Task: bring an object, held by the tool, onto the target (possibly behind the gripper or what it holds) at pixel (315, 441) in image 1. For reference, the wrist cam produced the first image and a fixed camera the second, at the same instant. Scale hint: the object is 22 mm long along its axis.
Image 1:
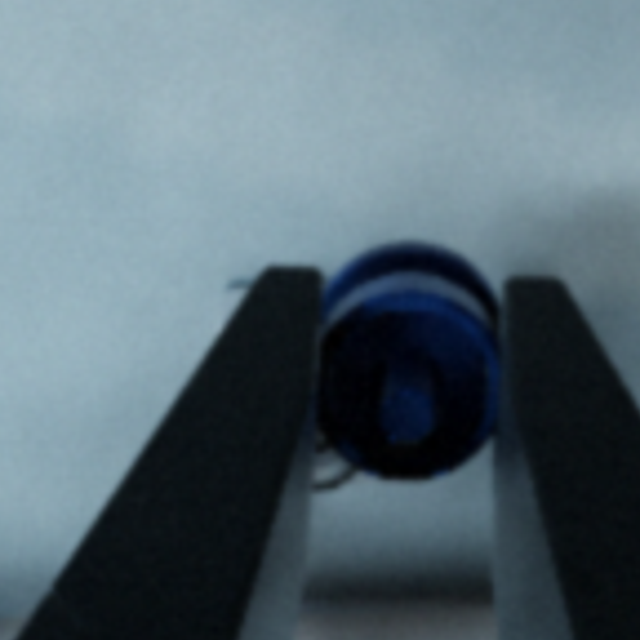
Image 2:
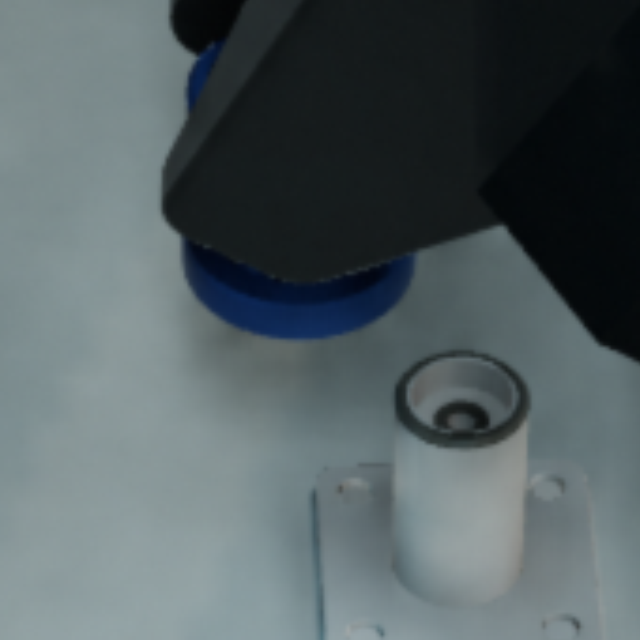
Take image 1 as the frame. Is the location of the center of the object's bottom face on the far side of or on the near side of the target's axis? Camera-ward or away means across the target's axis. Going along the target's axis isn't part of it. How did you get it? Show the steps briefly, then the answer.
Image 1: leading end at (407, 333), target at (315, 441)
Image 2: leading end at (299, 263), target at (462, 395)
Let g be the gap along the axis, d the offset away from image 1's camera, and s the offset to the right in image 1
s ≈ 6.4 mm
In image 1 it looks -8.7 mm out along the axis: 0.3 g + 0.95 d - 0.06 s = -8.7
In image 2 it looks 7.9 mm out along the axis: 0.7 g + 0.71 s = 7.9
Solving: g = 4.8 mm, d = -10.3 mm
So: near side

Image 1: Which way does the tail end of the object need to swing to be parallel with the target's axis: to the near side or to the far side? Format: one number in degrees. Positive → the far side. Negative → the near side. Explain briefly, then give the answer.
Leading end at (407, 333)
20 mm back along its center line: (408, 410)
If it were straight, that would be at (407, 410)
The difference has a component of 1.0 px to the near side
At about 14.87 px/mm, that's 1.0 / 14.87 = 0.1 mm
Its tail end leans asin(0.1 / 20) = 0° that way
So: 0

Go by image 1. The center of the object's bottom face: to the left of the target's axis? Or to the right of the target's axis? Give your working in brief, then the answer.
Leading end at (407, 333), target at (315, 441)
Gap along the axis ≈ 4.8 mm
Pushed straight on, it lands at (407, 317)
Its miss has a component of 81.9 px right
Scale that way ≈ 12.82 px/mm
Offset = 81.9 / 12.82 = 6.4 mm
So: right

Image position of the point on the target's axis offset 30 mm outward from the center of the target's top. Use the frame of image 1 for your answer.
(294, 586)

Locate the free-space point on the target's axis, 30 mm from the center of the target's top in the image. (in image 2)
(472, 34)

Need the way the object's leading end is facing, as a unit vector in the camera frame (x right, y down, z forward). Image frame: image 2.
[-0.11, 0.71, 0.70]

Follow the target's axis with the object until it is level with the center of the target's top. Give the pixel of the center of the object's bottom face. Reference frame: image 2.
(299, 318)

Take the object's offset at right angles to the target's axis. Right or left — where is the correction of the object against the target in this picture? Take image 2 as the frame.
Right

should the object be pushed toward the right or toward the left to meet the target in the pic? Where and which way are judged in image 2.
toward the right
